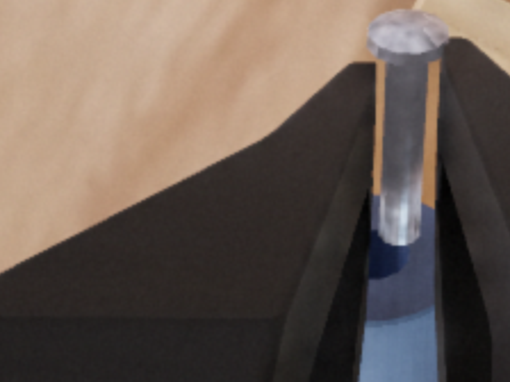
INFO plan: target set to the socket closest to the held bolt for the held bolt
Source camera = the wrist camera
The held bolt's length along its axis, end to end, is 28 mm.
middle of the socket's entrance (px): x=371, y=254
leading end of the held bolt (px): x=399, y=231
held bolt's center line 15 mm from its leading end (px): x=404, y=122
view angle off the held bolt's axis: 49°
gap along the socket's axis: 7.0 mm
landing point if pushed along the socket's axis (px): x=397, y=281

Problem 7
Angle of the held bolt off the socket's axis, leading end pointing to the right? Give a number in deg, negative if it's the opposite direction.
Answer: 0

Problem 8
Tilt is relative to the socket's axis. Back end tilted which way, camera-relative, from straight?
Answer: Toward the camera.

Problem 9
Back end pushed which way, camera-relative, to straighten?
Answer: Away from the camera.

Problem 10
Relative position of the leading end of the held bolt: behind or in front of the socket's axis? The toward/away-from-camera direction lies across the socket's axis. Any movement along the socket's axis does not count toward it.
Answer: in front

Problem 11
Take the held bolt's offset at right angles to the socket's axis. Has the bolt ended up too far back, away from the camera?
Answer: No
